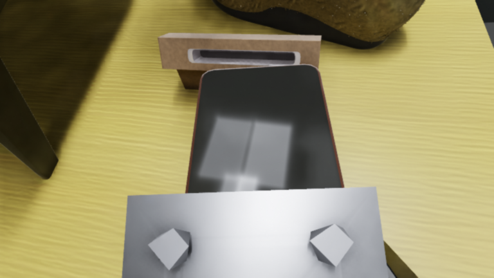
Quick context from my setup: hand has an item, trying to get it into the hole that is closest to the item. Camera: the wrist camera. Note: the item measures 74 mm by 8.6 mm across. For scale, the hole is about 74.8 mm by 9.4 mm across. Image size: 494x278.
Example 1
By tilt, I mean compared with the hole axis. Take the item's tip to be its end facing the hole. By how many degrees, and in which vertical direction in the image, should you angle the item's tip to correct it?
25° down
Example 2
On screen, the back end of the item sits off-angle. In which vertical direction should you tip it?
Up
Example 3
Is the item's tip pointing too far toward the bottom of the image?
No
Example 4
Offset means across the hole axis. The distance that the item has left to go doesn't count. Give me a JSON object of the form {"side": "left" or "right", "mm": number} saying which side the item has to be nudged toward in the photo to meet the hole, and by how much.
{"side": "left", "mm": 17.1}
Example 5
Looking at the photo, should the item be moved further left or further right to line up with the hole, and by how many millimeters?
Further left, 17.1 mm
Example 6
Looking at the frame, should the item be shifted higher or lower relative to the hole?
Higher
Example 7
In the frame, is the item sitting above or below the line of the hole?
Below
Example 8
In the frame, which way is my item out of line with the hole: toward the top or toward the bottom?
bottom
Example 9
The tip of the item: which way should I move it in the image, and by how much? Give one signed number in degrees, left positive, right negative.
-12°
